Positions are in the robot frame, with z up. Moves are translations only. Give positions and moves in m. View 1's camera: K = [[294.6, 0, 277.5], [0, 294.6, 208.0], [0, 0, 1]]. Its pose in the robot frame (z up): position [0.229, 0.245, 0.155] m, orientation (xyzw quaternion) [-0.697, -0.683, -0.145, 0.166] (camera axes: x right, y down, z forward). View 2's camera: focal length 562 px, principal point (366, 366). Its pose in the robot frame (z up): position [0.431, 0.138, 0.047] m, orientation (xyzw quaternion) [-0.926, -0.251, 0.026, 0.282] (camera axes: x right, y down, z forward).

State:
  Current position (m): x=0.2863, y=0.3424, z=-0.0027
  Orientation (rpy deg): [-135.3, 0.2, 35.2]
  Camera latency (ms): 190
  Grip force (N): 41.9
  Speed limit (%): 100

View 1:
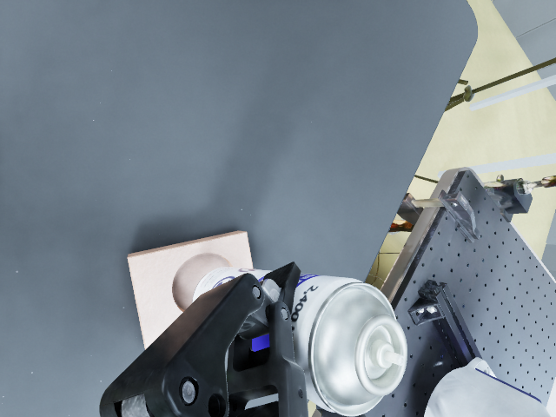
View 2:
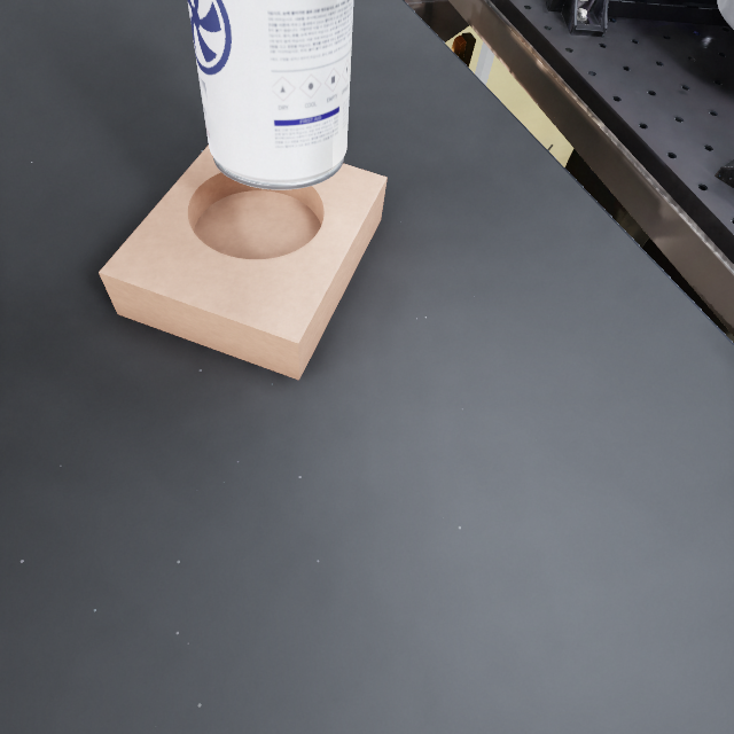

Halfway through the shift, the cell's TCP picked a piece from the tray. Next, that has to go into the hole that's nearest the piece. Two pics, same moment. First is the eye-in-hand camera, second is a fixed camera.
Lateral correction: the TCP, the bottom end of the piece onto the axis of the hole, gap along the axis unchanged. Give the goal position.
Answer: x=0.2782, y=0.3331, z=-0.0027
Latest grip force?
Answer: 41.9 N
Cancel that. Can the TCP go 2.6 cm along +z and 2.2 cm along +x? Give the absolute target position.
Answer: x=0.3083, y=0.3424, z=0.0233
